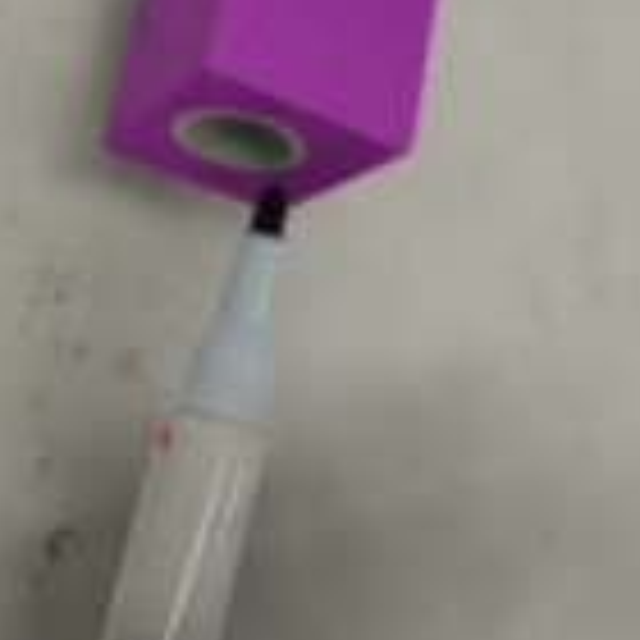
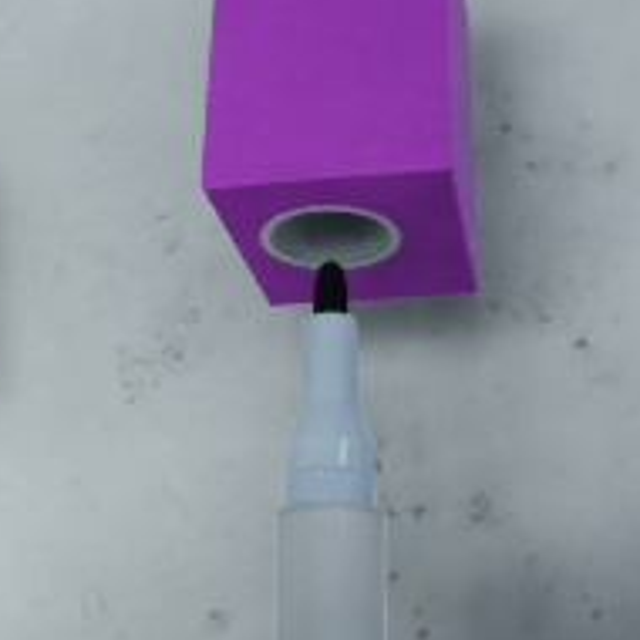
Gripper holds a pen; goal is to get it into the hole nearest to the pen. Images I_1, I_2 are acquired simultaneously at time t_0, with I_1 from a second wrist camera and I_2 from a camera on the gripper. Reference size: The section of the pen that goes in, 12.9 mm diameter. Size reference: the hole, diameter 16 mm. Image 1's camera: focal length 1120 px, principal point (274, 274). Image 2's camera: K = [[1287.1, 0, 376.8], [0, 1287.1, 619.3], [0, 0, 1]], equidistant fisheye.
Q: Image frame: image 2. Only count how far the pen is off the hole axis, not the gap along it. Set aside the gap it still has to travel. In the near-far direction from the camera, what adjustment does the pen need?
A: Move it farther from the camera.
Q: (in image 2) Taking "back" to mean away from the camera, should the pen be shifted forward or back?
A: back
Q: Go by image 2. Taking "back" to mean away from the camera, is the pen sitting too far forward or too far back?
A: too far forward
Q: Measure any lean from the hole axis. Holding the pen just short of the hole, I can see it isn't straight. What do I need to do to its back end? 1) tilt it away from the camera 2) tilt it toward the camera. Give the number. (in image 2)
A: 2
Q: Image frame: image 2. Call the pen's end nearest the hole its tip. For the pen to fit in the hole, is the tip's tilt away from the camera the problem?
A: No
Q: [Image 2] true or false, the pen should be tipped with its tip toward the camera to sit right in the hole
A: false
